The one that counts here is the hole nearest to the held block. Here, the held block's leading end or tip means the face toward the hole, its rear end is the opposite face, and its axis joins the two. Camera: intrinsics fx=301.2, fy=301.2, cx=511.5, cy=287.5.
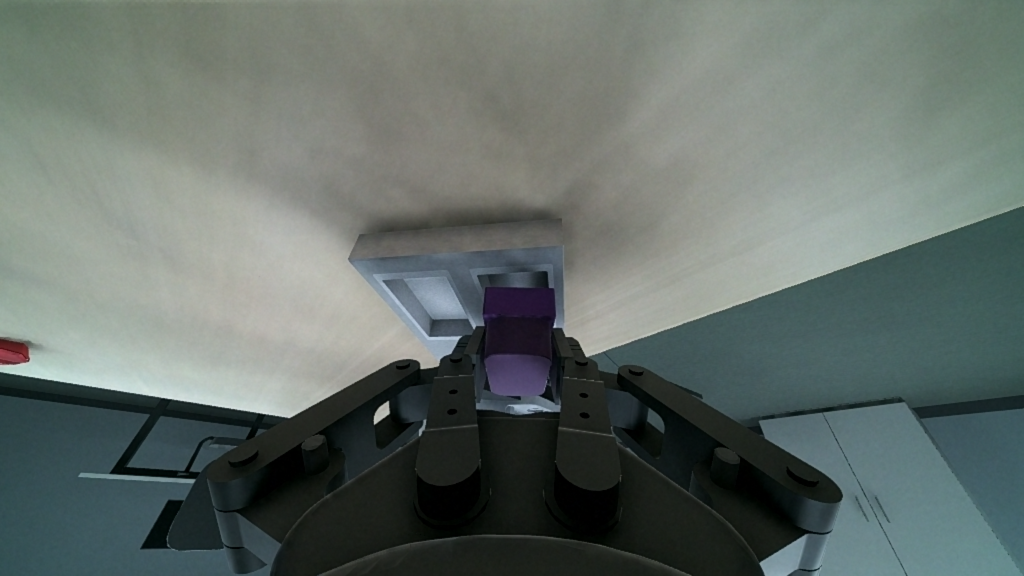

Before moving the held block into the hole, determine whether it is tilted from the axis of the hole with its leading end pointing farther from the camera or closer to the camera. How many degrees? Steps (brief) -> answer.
Leading end at (518, 320)
30 mm back along its center line: (517, 374)
If it were straight, that would be at (516, 374)
The difference has a component of 0.2 px farther from the camera
At about 0.71 px/mm, that's 0.2 / 0.71 = 0.3 mm
Its rear end leans asin(0.3 / 30) = 1° that way, so its leading end points closer to the camera
=> 1° closer
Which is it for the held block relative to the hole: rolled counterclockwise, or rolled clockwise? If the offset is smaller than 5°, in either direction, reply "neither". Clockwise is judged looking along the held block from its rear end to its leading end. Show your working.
Across its leading end, its midline runs from (489, 319) to (548, 320)
Matched to the hole, that would run from (489, 321) to (548, 318)
So it's rolled about 8° clockwise
=> Clockwise
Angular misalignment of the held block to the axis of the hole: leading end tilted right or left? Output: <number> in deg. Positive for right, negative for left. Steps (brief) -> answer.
Leading end at (518, 320)
30 mm back along its center line: (517, 374)
If it were straight, that would be at (516, 374)
The difference has a component of 1.1 px right
At about 2.08 px/mm, that's 1.1 / 2.08 = 0.5 mm
Its rear end leans asin(0.5 / 30) = 1° that way, so its leading end points left
=> -1
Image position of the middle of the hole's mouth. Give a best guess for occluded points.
(519, 308)
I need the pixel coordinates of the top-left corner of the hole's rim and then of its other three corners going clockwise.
(476, 274), (547, 270), (552, 334), (500, 335)
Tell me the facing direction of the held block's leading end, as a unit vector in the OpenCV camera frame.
[0.03, -0.82, 0.57]
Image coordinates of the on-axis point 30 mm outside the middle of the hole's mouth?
(518, 359)
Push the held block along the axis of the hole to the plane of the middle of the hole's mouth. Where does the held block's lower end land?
(519, 307)
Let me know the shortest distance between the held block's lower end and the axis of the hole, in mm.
1.6
